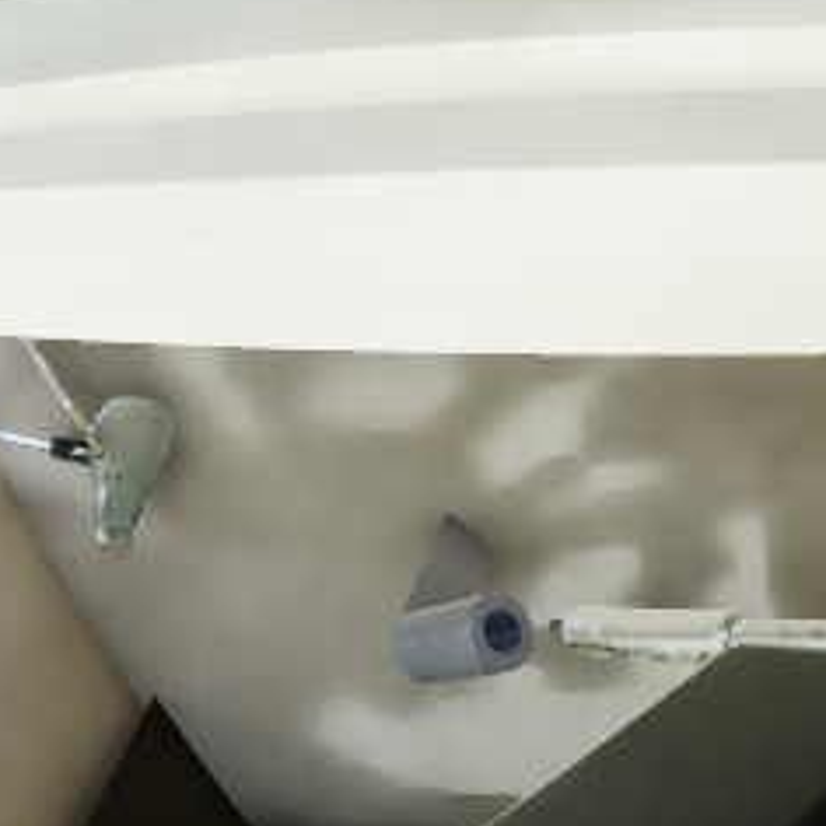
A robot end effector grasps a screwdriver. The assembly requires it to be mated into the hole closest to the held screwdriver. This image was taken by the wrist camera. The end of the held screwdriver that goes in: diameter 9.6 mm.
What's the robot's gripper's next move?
Tilt the screwdriver's rear end 8° up in the image and 10° away from the camera, pivoting on its leading end. Move the screwdriver 1.0 mm up in the image and 1.2 mm away from the camera. Then push it straight in.
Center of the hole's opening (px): (502, 632)
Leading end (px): (548, 628)
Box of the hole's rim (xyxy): [483, 609, 521, 655]
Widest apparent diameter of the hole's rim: 48 px
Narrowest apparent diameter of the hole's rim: 36 px
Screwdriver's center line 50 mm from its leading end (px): (702, 638)
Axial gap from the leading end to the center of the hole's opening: 17.4 mm
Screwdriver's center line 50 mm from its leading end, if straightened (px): (728, 588)
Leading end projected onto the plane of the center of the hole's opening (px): (499, 637)
